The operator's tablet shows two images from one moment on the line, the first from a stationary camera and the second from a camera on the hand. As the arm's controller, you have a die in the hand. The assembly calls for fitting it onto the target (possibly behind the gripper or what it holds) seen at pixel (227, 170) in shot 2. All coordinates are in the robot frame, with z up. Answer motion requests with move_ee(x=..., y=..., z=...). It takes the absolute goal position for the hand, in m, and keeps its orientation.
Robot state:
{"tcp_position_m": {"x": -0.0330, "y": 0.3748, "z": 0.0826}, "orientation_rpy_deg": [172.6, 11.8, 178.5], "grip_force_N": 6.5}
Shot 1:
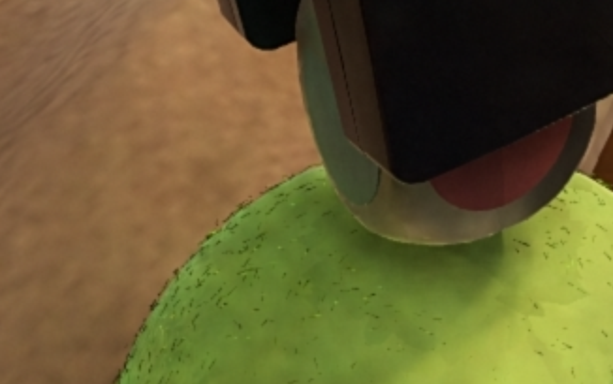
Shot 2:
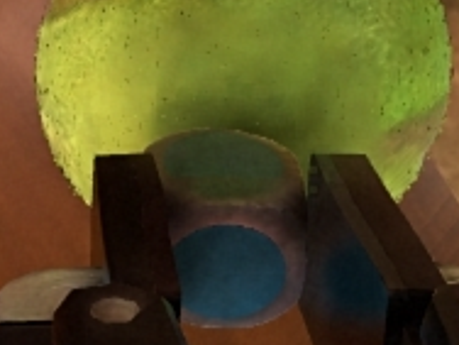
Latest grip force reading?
6.5 N

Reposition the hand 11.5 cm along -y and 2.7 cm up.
move_ee(x=-0.0330, y=0.2598, z=0.1096)
